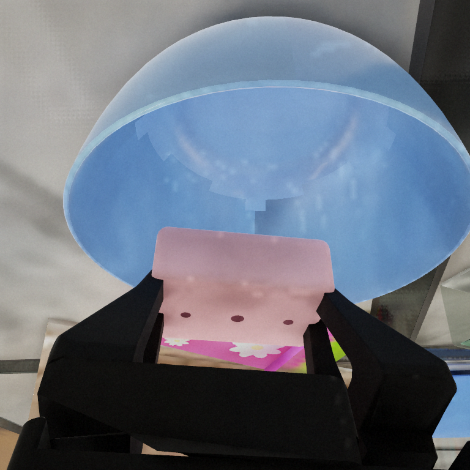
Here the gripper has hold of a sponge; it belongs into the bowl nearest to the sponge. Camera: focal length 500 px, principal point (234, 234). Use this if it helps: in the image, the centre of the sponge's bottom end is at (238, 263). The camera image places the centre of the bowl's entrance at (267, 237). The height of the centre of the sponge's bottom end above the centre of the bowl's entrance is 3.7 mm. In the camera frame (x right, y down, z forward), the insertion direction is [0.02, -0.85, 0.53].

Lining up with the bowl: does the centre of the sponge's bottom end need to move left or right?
right
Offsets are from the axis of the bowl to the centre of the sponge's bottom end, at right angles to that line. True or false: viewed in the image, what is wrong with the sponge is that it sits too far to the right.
False
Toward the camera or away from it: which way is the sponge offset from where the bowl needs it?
Away
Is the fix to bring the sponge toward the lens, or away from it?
Toward the lens, 14.1 mm.
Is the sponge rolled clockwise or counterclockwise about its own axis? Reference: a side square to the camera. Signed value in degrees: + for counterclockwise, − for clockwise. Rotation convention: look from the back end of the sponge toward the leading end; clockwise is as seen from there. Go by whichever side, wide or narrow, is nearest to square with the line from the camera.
-7
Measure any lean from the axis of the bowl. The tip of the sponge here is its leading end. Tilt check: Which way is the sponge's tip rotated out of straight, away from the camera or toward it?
The tip is rotated 6° away from the camera.
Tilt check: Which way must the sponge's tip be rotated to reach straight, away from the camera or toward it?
The tip must be rotated 6° toward the camera.
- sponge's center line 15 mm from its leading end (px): (237, 296)
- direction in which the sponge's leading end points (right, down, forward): [0.01, -0.79, 0.62]
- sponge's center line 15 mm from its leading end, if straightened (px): (237, 298)
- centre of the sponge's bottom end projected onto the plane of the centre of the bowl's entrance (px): (238, 255)
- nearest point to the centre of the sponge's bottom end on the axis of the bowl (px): (267, 245)
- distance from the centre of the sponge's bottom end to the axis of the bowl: 18.0 mm
